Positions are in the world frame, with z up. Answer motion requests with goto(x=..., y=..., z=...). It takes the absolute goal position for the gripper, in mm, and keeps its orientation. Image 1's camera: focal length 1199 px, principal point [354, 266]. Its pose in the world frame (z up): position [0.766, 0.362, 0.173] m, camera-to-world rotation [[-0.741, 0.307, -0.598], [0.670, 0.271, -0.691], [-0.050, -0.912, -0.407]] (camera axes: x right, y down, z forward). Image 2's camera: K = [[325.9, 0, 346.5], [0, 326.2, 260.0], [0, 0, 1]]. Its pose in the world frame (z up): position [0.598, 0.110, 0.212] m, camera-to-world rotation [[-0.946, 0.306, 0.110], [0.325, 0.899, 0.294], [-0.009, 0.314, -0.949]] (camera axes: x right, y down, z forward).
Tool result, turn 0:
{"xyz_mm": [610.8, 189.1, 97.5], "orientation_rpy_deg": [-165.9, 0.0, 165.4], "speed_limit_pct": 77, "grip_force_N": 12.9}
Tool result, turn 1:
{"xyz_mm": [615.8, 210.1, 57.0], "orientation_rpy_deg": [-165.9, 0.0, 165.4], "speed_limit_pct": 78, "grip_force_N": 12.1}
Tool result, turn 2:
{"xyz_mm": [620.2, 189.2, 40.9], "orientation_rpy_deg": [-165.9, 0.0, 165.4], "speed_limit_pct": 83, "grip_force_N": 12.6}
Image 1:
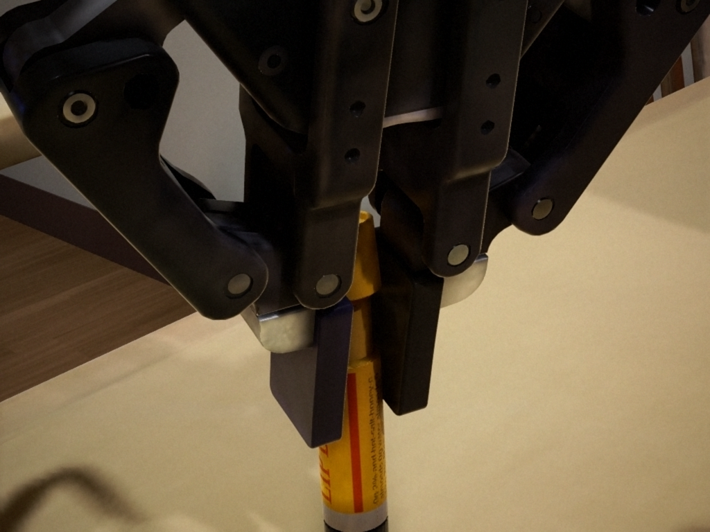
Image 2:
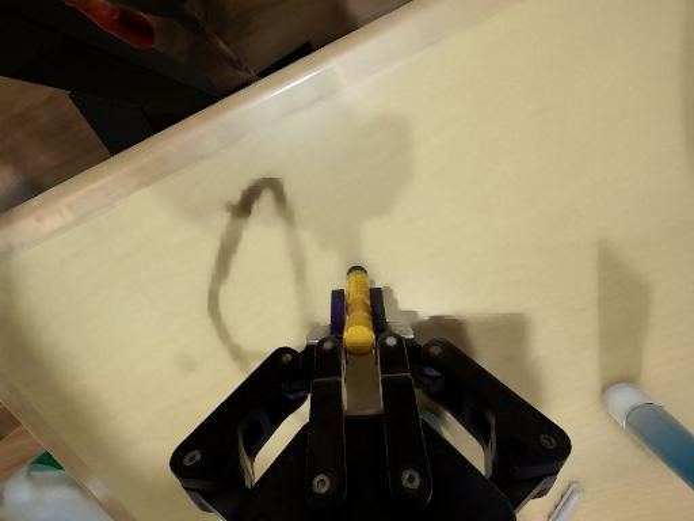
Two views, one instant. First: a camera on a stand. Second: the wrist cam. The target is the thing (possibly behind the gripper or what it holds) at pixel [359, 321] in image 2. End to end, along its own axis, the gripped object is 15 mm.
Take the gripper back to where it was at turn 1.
goto(x=615.8, y=210.1, z=57.0)
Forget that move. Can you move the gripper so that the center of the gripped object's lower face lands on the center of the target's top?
goto(x=618.6, y=186.5, z=38.5)
